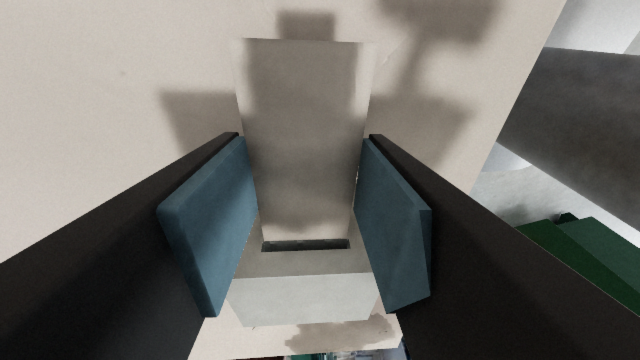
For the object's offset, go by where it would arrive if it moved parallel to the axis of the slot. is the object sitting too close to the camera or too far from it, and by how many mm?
too far from the camera, 1.9 mm
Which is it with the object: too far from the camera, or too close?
Too far from the camera, 1.9 mm.
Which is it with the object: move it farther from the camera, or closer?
Move it closer to the camera, 1.9 mm.
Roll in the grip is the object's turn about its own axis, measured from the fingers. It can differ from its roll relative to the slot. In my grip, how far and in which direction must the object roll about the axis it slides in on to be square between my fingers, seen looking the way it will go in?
2° clockwise
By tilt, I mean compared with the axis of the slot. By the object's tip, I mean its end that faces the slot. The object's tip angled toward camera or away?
toward
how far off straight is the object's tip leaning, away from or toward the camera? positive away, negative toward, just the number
-3°
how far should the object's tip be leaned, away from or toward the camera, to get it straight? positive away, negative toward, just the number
+3°
